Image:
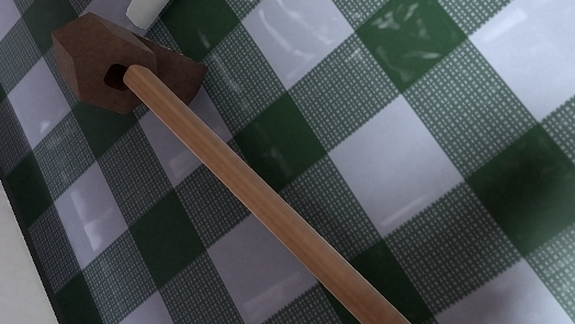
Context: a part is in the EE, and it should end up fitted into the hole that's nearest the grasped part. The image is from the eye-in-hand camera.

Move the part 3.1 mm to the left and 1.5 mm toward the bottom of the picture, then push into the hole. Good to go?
Not yet. Tilt the part's back end 6° to the left and 15° toward the top of the picture, pivoting on its leading end. Then make that move, and guide it straight in.
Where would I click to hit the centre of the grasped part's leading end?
(134, 73)
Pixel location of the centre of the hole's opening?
(119, 77)
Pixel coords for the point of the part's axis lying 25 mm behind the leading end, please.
(191, 130)
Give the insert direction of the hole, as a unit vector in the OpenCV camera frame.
[-0.68, -0.51, 0.52]
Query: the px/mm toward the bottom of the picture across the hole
3.7
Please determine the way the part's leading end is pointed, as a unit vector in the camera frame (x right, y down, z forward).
[-0.73, -0.63, 0.28]
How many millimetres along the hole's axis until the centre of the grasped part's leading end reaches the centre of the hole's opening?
3.7 mm
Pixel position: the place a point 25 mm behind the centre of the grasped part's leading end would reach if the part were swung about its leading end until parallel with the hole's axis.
(174, 114)
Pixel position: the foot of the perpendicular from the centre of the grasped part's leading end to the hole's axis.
(124, 82)
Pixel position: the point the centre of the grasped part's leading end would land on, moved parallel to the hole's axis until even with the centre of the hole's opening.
(129, 68)
